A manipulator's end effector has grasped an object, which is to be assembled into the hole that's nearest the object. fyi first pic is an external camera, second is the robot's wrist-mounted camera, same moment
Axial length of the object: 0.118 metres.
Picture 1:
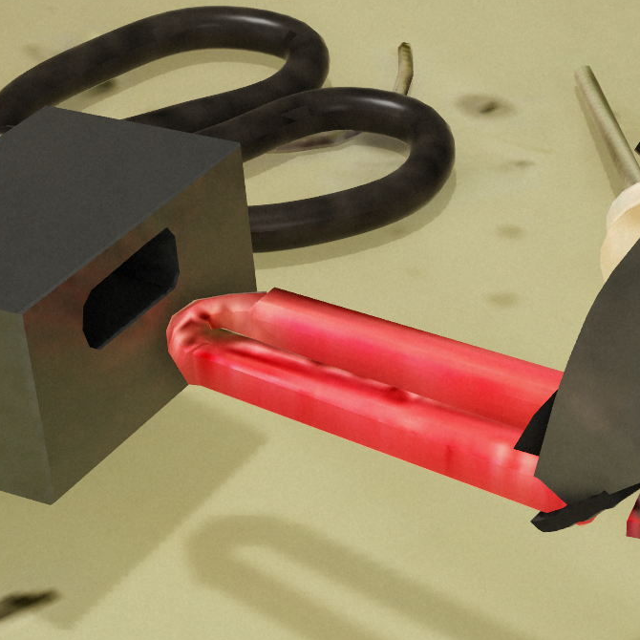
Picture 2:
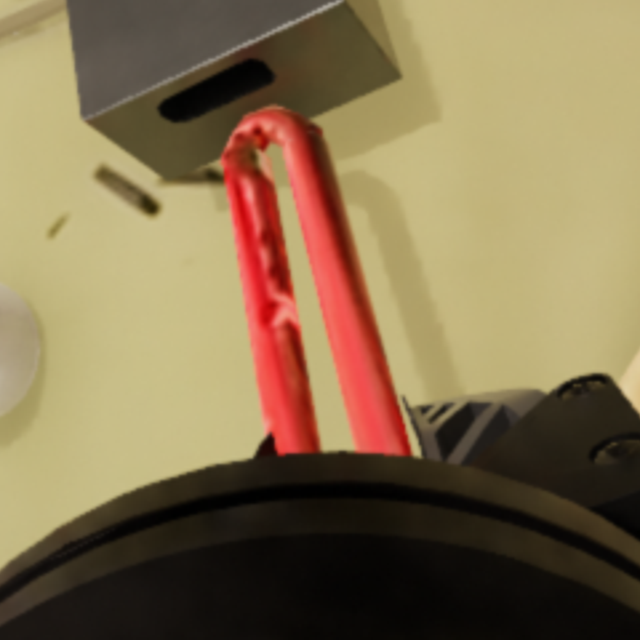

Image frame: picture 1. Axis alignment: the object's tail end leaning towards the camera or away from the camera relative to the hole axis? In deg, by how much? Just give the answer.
0°
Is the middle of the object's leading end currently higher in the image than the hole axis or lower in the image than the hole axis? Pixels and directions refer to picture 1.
Lower
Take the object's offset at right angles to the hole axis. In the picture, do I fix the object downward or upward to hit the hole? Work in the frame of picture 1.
Fix it upward in the picture.
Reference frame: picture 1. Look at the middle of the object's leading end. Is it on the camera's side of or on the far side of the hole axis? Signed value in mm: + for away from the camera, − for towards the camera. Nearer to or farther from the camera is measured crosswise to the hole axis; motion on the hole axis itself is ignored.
10
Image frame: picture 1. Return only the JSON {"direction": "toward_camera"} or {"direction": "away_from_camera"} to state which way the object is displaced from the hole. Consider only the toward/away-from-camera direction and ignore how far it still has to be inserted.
{"direction": "away_from_camera"}
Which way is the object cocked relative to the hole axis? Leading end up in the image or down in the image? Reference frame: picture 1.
Up
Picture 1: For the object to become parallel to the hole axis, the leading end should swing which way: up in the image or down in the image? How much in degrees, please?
4° down
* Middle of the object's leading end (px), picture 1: (178, 321)
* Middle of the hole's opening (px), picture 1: (130, 290)
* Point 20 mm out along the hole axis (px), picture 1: (244, 316)
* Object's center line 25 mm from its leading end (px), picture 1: (316, 367)
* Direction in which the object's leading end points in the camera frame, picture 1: [-0.84, -0.29, 0.46]
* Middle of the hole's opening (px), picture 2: (214, 92)
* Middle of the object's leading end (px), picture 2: (262, 111)
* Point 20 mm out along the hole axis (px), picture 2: (232, 178)
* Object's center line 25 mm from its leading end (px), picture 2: (285, 224)
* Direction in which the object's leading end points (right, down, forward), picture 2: [-0.20, -0.87, 0.45]
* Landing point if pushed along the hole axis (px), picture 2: (259, 98)
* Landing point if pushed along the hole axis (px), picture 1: (160, 317)
